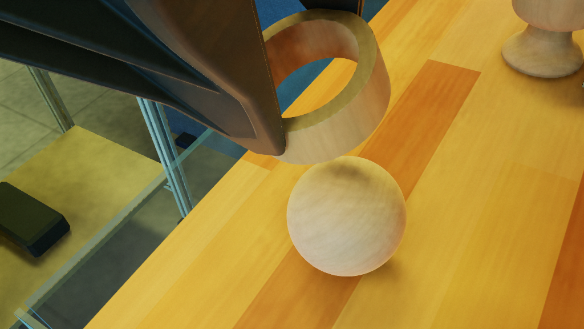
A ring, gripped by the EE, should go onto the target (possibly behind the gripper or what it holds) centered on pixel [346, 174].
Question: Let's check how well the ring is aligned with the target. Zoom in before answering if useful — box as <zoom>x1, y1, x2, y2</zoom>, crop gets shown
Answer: <zoom>210, 10, 420, 220</zoom>
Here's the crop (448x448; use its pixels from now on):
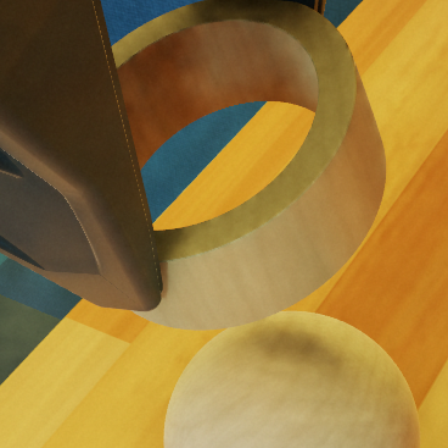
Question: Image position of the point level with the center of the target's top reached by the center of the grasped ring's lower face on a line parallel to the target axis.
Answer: (238, 332)
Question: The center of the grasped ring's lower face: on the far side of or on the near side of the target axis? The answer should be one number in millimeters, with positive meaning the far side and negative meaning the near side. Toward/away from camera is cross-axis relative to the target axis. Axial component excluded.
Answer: +4.1
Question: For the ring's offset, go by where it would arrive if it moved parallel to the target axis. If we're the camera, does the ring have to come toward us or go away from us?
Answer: toward us
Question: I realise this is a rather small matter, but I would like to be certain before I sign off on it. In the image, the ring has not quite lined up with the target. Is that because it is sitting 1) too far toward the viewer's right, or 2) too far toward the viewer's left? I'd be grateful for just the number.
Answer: 2
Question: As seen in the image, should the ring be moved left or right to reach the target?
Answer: Right
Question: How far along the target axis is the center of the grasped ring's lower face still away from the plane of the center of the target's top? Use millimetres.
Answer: 26.0 mm
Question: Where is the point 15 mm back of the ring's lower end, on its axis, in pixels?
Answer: (190, 121)
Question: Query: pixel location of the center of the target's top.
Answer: (291, 351)
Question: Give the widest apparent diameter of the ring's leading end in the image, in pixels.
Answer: 313 px
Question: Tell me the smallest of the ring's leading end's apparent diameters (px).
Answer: 230 px
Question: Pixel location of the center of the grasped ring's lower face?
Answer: (232, 195)
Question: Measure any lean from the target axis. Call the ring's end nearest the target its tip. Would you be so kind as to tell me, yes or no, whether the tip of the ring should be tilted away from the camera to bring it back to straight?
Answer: No
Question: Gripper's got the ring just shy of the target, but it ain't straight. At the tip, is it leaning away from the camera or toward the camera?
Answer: Away
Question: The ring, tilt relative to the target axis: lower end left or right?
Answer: Right
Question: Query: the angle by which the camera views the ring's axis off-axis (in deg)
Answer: 43 degrees
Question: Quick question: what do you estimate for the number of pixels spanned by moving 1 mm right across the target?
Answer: 6.8
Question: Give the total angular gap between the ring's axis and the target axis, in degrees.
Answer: 21 degrees
